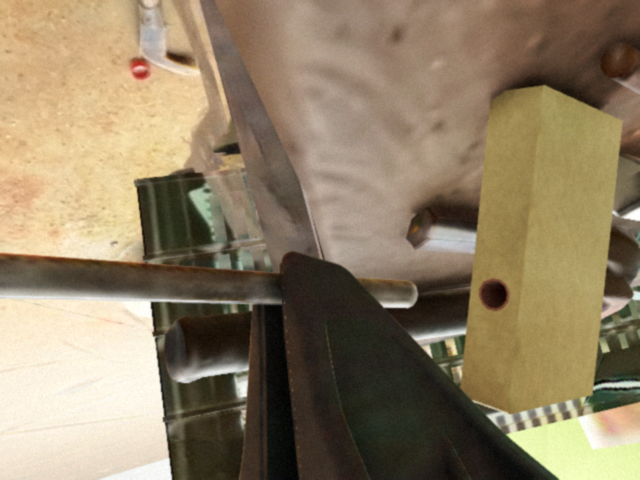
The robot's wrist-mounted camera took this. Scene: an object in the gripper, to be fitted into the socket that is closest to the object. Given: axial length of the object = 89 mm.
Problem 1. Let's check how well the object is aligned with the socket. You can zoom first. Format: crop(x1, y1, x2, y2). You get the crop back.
crop(340, 180, 550, 390)
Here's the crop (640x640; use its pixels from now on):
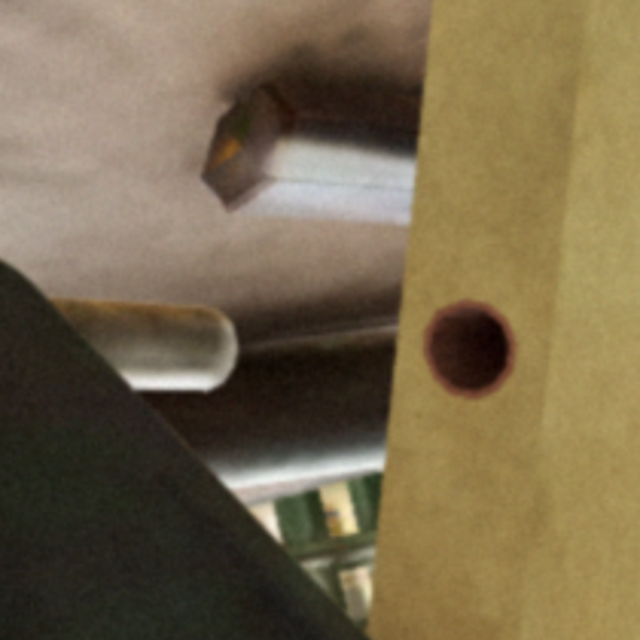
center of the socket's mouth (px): (468, 347)
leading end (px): (203, 348)
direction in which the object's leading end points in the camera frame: [0.78, 0.09, 0.62]
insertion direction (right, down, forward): [0.77, 0.06, 0.64]
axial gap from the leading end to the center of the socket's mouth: 27.3 mm
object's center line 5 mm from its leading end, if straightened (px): (150, 347)
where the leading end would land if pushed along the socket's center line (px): (447, 349)
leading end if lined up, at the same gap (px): (225, 346)
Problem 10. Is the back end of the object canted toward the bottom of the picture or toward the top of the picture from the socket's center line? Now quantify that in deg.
up, 2°
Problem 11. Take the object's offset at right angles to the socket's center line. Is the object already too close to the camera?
No
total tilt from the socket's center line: 2°
